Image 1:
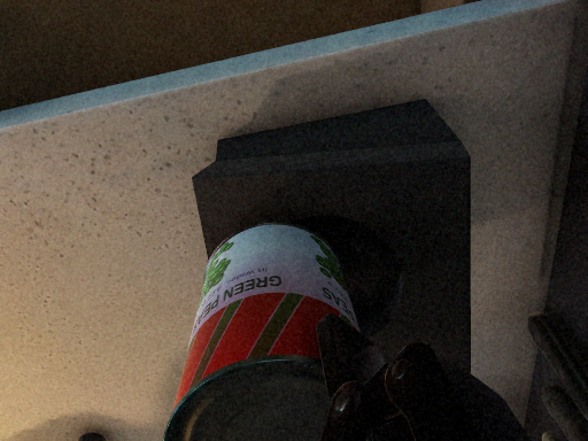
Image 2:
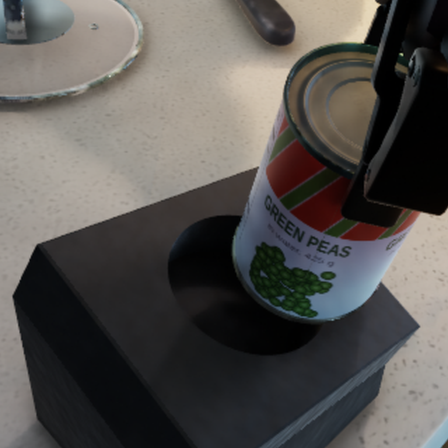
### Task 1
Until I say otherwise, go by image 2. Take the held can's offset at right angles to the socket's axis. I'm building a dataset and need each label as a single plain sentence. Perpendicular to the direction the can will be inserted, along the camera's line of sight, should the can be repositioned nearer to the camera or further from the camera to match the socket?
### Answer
It should be repositioned nearer to the camera.

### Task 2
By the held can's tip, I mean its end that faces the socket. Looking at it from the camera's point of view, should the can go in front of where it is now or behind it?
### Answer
front

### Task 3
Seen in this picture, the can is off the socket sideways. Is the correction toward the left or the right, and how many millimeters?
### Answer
Toward the left, 15.2 mm

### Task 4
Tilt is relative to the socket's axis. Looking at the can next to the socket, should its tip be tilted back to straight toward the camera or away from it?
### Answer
Its tip should be tilted back toward the camera.

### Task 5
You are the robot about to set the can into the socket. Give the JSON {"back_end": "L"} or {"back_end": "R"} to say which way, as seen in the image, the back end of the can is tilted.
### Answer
{"back_end": "L"}

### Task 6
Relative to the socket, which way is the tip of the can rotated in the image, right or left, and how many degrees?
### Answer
Right, 7.2 degrees
